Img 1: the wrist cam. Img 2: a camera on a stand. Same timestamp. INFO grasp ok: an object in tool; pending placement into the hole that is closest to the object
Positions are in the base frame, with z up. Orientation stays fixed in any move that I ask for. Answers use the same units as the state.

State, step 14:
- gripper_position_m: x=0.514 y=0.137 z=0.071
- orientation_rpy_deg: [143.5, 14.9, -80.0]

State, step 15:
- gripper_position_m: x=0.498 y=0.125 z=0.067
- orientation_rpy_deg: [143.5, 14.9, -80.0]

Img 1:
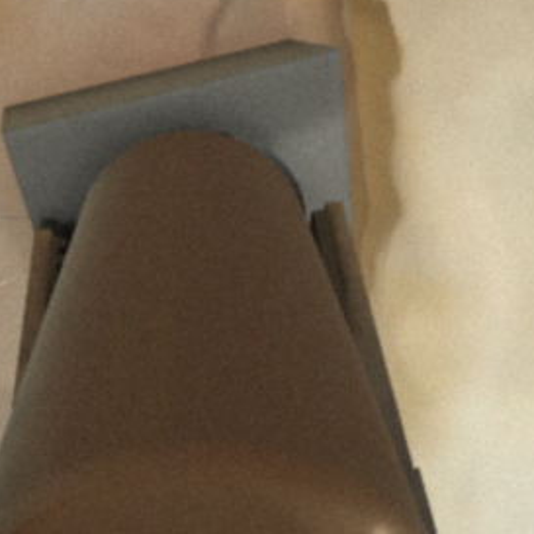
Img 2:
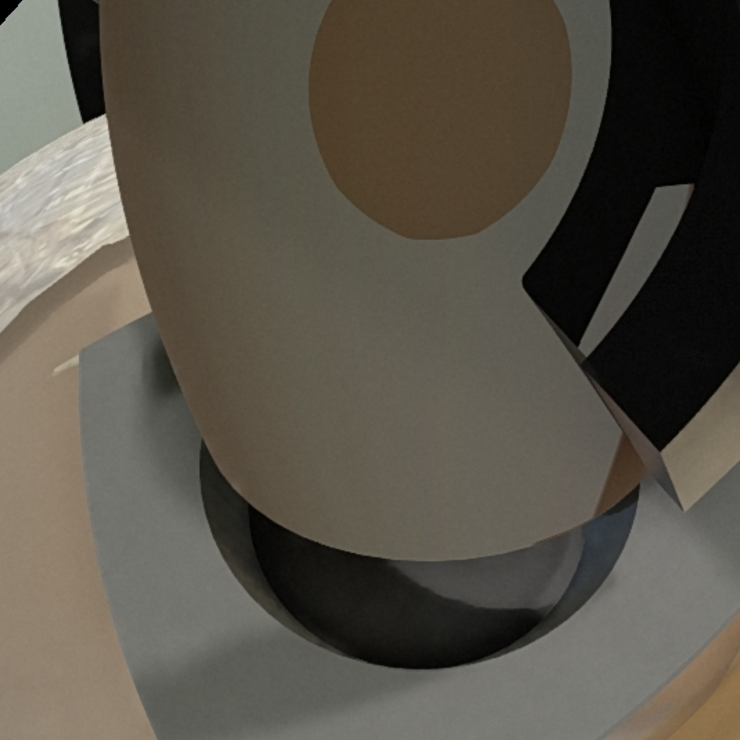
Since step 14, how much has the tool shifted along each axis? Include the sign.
x=-0.016 y=-0.012 z=-0.004
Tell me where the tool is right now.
x=0.498 y=0.125 z=0.067
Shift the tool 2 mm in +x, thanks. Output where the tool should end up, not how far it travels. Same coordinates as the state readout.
x=0.500 y=0.125 z=0.067
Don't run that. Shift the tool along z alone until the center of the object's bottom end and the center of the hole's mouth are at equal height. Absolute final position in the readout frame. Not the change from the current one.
x=0.498 y=0.125 z=0.060
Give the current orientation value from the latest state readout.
[143.5, 14.9, -80.0]
